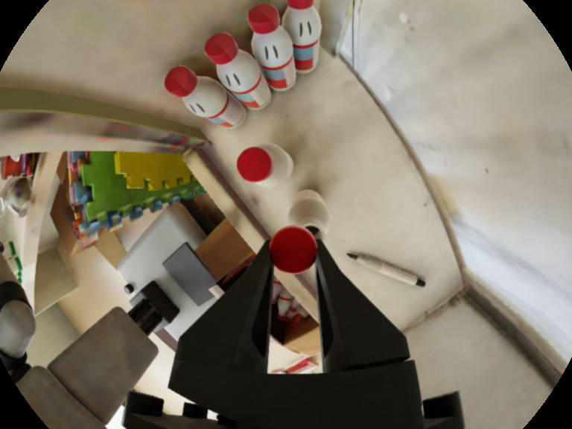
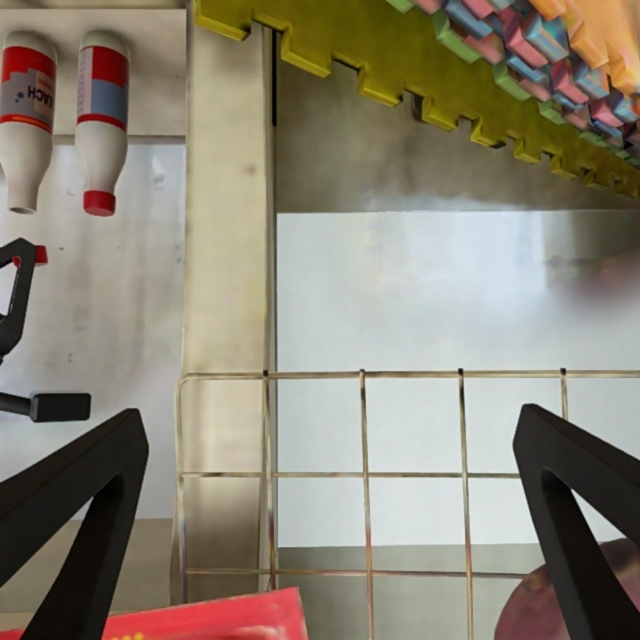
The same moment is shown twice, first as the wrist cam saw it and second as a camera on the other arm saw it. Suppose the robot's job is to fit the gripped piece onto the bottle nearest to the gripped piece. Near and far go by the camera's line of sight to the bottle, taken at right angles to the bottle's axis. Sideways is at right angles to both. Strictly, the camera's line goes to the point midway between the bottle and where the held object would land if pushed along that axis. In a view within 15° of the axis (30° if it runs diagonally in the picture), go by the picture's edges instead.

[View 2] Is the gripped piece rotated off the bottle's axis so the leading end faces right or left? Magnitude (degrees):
Left, 12 degrees

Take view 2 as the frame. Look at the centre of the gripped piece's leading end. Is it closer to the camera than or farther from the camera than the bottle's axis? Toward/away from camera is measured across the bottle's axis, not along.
Closer

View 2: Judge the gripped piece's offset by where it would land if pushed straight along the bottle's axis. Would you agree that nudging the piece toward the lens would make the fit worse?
Yes
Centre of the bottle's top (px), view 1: (310, 237)
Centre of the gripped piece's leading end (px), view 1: (293, 247)
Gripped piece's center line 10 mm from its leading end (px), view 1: (293, 249)
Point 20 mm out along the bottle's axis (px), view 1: (311, 247)
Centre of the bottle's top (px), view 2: (22, 210)
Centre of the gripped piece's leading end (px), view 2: (28, 247)
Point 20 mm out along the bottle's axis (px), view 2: (20, 234)
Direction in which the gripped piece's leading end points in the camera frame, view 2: [-0.17, -0.98, -0.05]
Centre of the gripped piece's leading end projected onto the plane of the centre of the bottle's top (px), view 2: (30, 208)
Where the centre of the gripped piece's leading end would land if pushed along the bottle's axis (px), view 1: (296, 230)

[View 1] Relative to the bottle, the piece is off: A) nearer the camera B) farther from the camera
A

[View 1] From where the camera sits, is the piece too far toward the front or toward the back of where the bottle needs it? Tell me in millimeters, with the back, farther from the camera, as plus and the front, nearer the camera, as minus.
-4.9 mm
